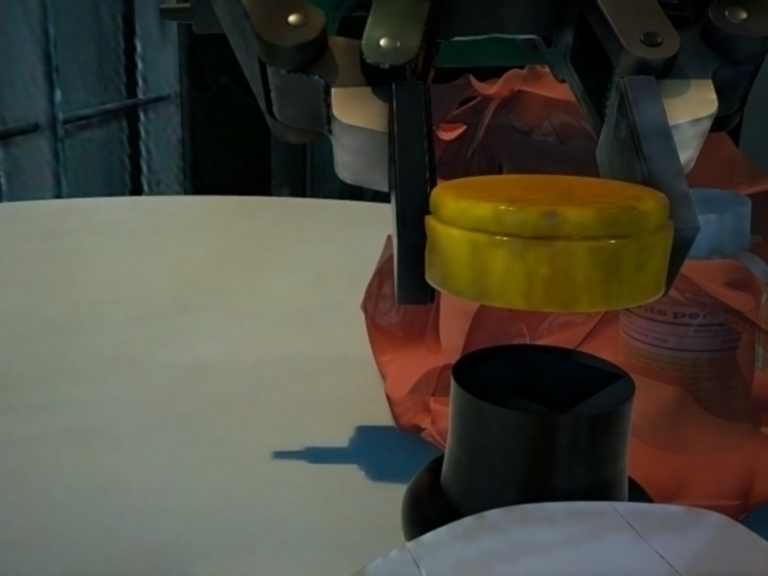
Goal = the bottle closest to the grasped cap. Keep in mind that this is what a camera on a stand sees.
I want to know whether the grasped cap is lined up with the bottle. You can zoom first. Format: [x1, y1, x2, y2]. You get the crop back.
[360, 110, 720, 470]
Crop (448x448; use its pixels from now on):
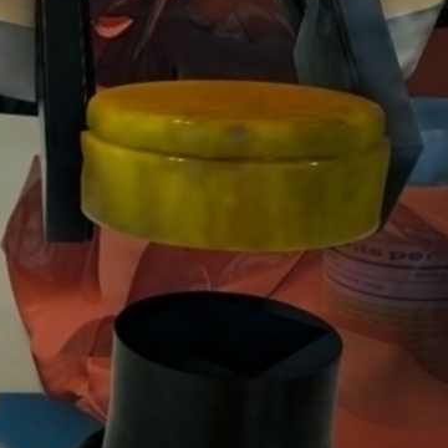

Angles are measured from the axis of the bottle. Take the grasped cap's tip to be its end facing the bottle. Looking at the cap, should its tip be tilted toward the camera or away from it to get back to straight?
away

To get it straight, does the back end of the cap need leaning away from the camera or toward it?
Toward the camera

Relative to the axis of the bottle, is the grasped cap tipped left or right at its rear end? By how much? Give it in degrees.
1° left

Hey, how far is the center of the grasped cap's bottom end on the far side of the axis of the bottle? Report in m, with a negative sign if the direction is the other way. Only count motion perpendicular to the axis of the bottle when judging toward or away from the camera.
0.0018

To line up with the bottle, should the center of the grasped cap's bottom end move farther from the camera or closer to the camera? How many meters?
0.0018 m closer
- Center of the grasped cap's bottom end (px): x=227, y=209
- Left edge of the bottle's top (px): x=113, y=320
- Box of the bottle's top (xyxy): [113, 289, 343, 380]
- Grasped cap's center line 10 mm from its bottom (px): x=231, y=137
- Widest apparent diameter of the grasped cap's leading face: 297 px
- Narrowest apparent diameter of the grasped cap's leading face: 73 px
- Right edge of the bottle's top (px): x=344, y=341
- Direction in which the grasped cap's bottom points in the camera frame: [-0.01, 0.96, 0.26]
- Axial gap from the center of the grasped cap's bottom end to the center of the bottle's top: 0.0171 m
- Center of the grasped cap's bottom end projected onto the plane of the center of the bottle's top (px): x=218, y=324
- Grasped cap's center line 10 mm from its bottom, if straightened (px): x=232, y=138
